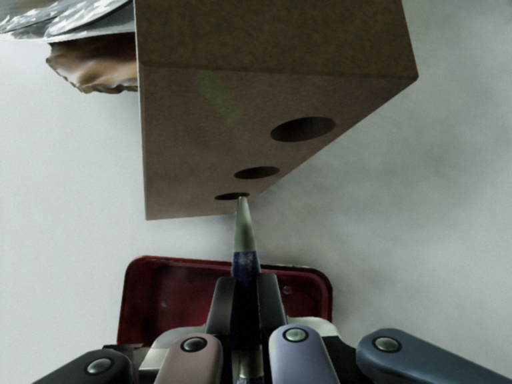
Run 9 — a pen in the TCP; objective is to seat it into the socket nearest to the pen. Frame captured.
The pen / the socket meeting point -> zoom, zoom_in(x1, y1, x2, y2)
zoom_in(160, 150, 340, 330)
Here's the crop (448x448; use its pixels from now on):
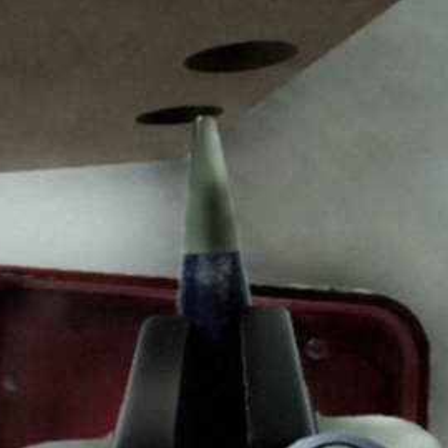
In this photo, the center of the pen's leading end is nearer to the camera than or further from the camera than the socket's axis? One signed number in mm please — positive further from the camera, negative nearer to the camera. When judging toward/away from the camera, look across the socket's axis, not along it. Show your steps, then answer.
Leading end at [204, 116], socket at [241, 57]
Gap along the axis ≈ 6.8 mm
Pushed straight in, it lands at [198, 70]
Its miss has a component of 7.6 px further from the camera
Scale that way ≈ 1.71 px/mm
Offset = 7.6 / 1.71 = 4.4 mm
So: 4.4
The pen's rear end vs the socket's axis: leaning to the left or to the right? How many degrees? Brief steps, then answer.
Leading end at [204, 116]
30 mm back along its center line: [215, 332]
If it were straight, that would be at [228, 332]
The difference has a component of 14.1 px to the left
At about 7.3 px/mm, that's 14.1 / 7.3 = 1.9 mm
Its rear end leans asin(1.9 / 30) = 4° that way, so its leading end points to the right
So: 4° left
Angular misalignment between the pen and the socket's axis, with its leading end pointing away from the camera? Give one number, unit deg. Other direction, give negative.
-5
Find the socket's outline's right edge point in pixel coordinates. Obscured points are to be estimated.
[299, 50]
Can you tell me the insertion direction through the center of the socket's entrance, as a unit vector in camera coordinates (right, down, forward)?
[-0.12, -0.97, 0.19]
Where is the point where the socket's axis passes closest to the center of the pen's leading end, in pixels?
[247, 105]
